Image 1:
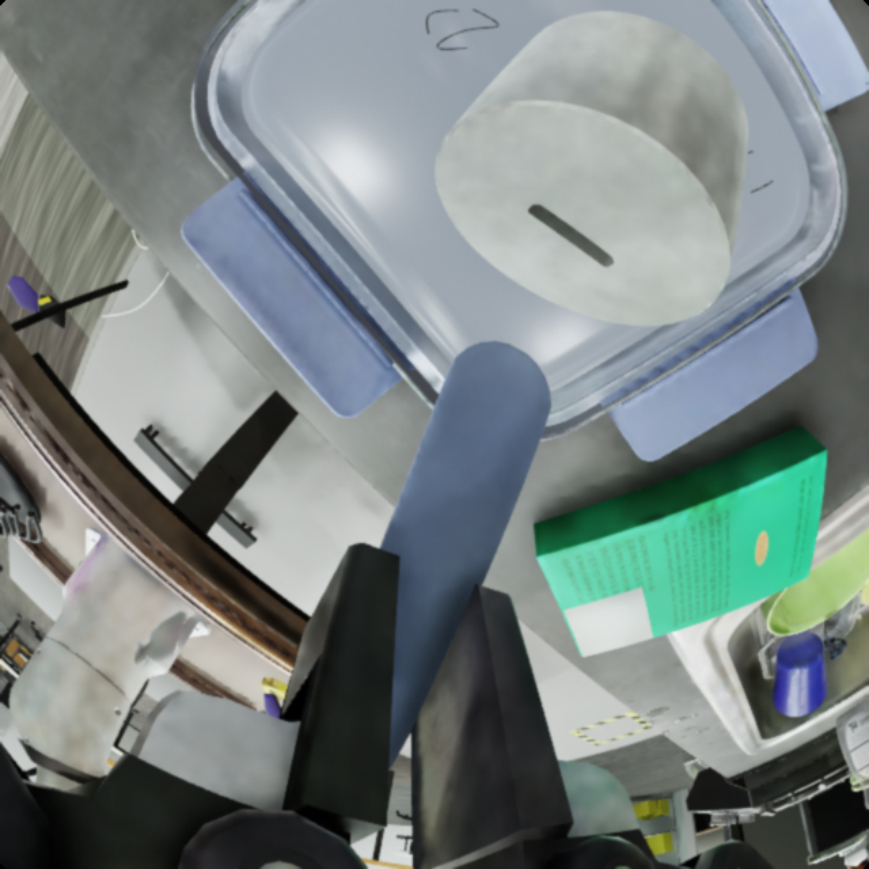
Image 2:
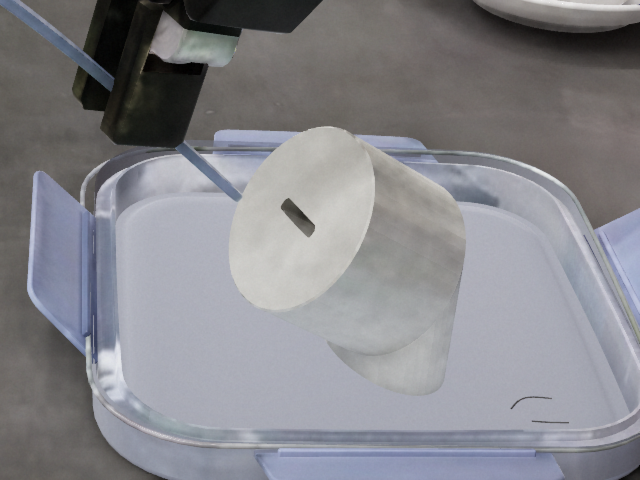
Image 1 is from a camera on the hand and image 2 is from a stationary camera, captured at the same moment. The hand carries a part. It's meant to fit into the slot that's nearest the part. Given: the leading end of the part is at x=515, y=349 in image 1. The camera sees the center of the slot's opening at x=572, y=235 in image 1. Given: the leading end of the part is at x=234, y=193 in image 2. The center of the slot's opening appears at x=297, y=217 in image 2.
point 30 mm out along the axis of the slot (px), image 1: x=502, y=376
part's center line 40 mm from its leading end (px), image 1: x=422, y=589
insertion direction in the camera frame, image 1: [0.47, -0.88, 0.08]
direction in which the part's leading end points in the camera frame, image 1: [0.37, -0.90, 0.23]
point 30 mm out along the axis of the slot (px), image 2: x=223, y=178
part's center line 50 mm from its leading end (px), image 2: x=122, y=101
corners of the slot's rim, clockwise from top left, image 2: x=287, y=196, x=317, y=227, x=308, y=239, x=279, y=207
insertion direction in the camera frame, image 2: [0.67, 0.34, 0.66]
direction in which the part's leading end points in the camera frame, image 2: [0.53, 0.45, 0.72]
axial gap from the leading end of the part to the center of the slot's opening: 24 mm
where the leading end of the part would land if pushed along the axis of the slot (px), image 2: x=294, y=224
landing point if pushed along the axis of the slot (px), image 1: x=569, y=241
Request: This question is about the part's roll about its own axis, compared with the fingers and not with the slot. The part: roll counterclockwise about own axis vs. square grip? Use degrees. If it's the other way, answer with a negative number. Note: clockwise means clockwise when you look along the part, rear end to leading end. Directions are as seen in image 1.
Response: 1
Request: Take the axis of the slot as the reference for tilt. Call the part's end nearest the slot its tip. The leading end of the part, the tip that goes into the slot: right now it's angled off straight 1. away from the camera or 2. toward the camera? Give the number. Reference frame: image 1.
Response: 1
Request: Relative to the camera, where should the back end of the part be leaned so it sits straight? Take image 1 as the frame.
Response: Away from the camera
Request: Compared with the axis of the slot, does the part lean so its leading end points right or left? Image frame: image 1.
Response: left
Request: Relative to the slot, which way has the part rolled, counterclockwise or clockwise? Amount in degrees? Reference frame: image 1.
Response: counterclockwise, 1°
